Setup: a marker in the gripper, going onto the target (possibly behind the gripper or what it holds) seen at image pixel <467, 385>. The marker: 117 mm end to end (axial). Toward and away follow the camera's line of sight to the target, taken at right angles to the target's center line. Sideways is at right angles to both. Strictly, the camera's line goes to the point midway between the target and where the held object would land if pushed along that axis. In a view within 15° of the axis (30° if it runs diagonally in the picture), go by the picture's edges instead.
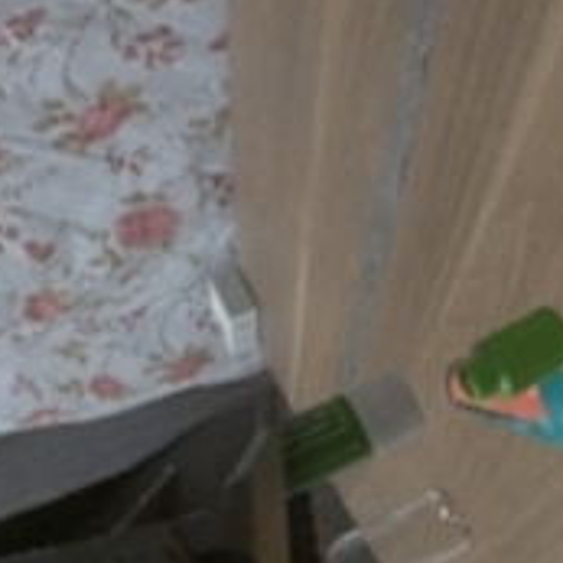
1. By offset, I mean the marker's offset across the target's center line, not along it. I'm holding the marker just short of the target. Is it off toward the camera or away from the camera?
It's off away from the camera.
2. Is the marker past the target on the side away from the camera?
Yes
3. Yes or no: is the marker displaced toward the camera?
No
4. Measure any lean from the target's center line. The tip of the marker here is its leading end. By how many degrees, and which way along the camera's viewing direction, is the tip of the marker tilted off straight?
6° toward the camera
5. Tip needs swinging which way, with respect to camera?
Away from the camera.
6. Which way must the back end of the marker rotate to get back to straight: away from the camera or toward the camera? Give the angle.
Toward the camera, 6°
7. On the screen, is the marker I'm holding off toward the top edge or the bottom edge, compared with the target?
top
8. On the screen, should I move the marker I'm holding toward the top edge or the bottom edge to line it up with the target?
bottom
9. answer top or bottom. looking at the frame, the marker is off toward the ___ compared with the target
top
